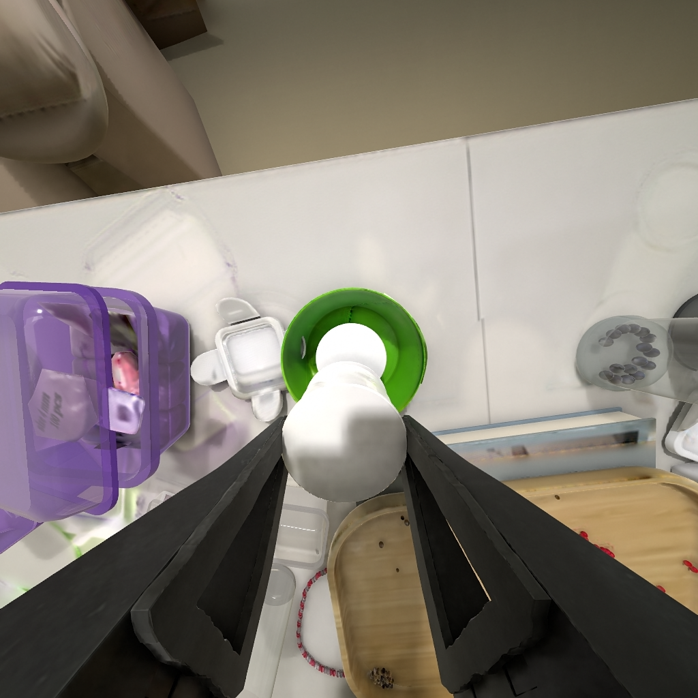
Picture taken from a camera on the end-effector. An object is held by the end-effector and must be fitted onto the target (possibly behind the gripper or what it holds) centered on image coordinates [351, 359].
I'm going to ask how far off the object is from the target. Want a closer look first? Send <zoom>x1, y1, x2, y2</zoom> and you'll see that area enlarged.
<zoom>210, 250, 450, 490</zoom>
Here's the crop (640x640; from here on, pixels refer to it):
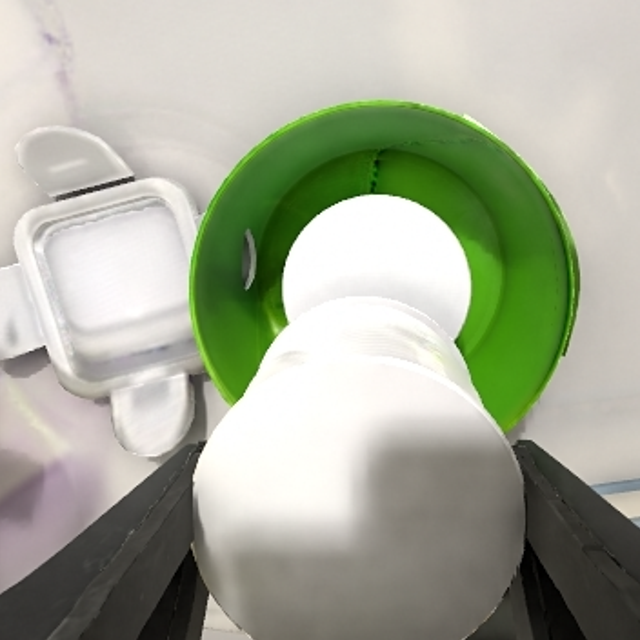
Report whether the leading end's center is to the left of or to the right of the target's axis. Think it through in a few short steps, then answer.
Leading end at (363, 402), target at (376, 290)
Gap along the axis ≈ 21.7 mm
Pushed straight on, it lands at (366, 373)
Its miss has a component of 10.4 px to the left
Scale that way ≈ 3.85 px/mm
Offset = 10.4 / 3.85 = 2.7 mm
Final answer: Left
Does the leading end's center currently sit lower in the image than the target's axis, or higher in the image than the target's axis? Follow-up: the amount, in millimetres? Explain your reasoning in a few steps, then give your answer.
Leading end at (363, 402), target at (376, 290)
Gap along the axis ≈ 21.7 mm
Pushed straight on, it lands at (366, 373)
Its miss has a component of 83.5 px toward the bottom of the picture
Scale that way ≈ 3.79 px/mm
Offset = 83.5 / 3.79 = 22.0 mm
Final answer: 22.0 mm lower
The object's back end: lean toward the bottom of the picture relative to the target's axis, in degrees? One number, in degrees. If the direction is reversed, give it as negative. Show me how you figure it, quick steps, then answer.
Leading end at (363, 402)
30 mm back along its center line: (360, 469)
If it were straight, that would be at (357, 464)
The difference has a component of 4.2 px toward the bottom of the picture
At about 5.64 px/mm, that's 4.2 / 5.64 = 0.7 mm
Its back end leans asin(0.7 / 30) = 1° that way, so its leading end points toward the top of the picture
Final answer: 1
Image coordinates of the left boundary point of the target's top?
(280, 290)
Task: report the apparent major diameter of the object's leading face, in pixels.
218
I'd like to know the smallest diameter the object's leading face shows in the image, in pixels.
207
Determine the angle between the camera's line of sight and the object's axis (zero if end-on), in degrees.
21
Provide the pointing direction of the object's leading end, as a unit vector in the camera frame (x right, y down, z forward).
[0.00, -0.13, 0.99]
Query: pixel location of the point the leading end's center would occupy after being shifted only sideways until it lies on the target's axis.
(375, 305)
